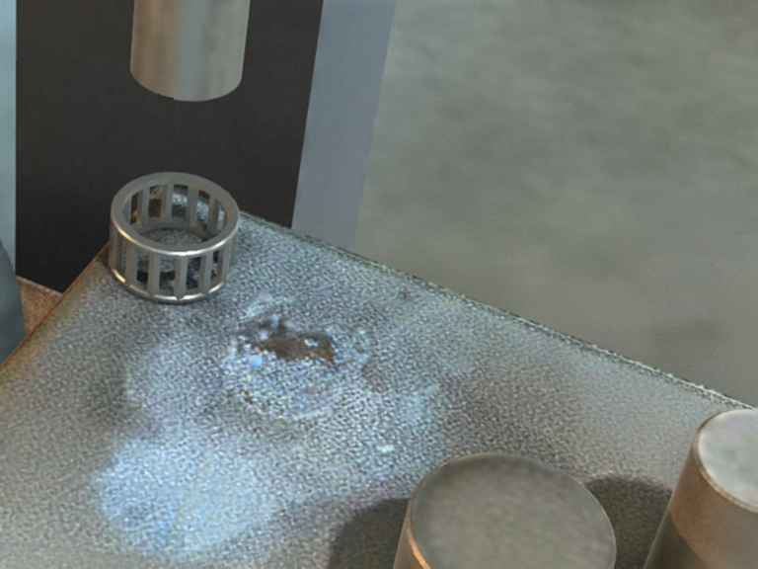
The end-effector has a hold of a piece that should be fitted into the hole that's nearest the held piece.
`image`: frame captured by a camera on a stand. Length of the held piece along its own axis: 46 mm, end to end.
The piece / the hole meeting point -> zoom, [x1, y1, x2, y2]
[0, 0, 370, 370]
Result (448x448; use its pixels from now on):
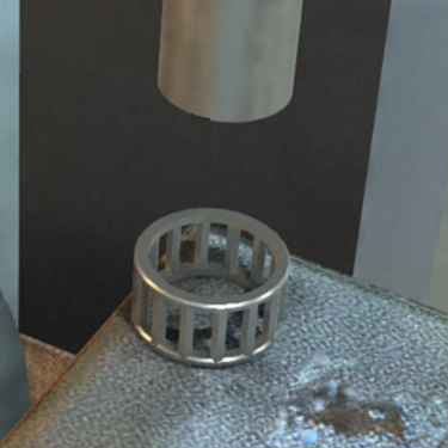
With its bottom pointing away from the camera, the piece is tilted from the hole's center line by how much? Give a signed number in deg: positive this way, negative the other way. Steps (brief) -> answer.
If it were straight, the piece would be seen about 55° from end-on
It's seen about 59° from end-on
Its top leans 59 - 55 = 4° further from the camera, so its bottom points nearer to the camera
Answer: -4
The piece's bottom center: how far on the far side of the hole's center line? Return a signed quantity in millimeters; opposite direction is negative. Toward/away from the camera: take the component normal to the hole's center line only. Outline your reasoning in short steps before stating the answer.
Bottom at (225, 88), hole at (213, 255)
Gap along the axis ≈ 33.8 mm
Pushed straight in, it lands at (210, 264)
Its miss has a component of 8.7 px nearer to the camera
Scale that way ≈ 4.03 px/mm
Offset = 8.7 / 4.03 = 2.2 mm
Answer: -2.2
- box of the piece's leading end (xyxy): [157, 54, 291, 124]
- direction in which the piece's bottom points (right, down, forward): [-0.14, 0.79, 0.60]
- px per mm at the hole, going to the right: 6.3
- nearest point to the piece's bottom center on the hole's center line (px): (227, 80)
